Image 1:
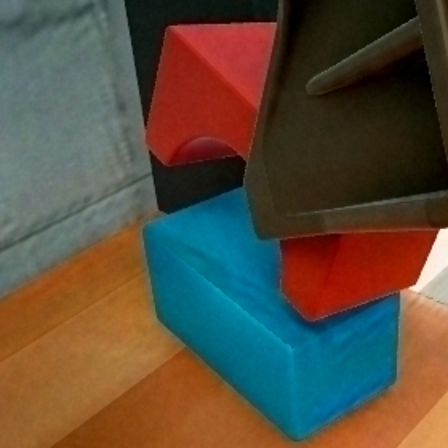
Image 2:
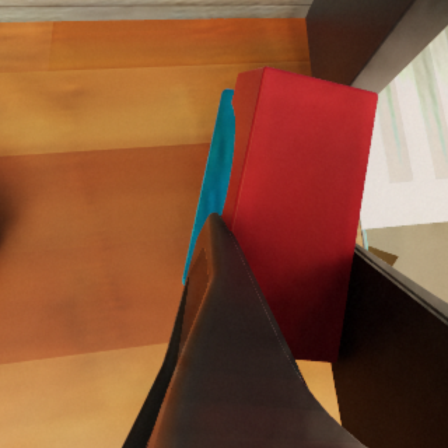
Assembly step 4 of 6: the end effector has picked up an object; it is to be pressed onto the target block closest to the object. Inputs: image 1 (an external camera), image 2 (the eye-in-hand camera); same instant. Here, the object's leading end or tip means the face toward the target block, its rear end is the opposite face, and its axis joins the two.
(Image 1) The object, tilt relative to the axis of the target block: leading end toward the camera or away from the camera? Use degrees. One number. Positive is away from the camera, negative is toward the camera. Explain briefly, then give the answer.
Leading end at (279, 215)
10 mm back along its center line: (291, 178)
If it were straight, that would be at (276, 174)
The difference has a component of 1.9 px toward the camera
At about 2.46 px/mm, that's 1.9 / 2.46 = 0.8 mm
Its rear end leans asin(0.8 / 10) = 5° that way, so its leading end points away from the camera
So: 5

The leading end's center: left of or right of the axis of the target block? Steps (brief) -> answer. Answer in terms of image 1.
Leading end at (279, 215), target block at (267, 253)
Gap along the axis ≈ 9.7 mm
Pushed straight on, it lands at (281, 251)
Its miss has a component of 14.4 px right
Scale that way ≈ 4.65 px/mm
Offset = 14.4 / 4.65 = 3.1 mm
So: right

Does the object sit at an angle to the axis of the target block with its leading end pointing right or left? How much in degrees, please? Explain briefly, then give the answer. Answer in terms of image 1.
Leading end at (279, 215)
10 mm back along its center line: (291, 178)
If it were straight, that would be at (276, 174)
The difference has a component of 14.2 px right
At about 4.9 px/mm, that's 14.2 / 4.9 = 2.9 mm
Its rear end leans asin(2.9 / 10) = 17° that way, so its leading end points left
So: 17° left
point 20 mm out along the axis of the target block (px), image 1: (261, 175)
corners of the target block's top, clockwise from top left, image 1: (137, 222), (248, 180), (404, 286), (290, 347)
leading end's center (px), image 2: (265, 189)
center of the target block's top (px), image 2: (252, 186)
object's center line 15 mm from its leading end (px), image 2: (281, 200)
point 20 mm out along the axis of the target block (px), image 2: (259, 179)
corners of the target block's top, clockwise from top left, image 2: (222, 86), (313, 103), (288, 303), (180, 286)
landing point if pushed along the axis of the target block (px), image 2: (261, 192)
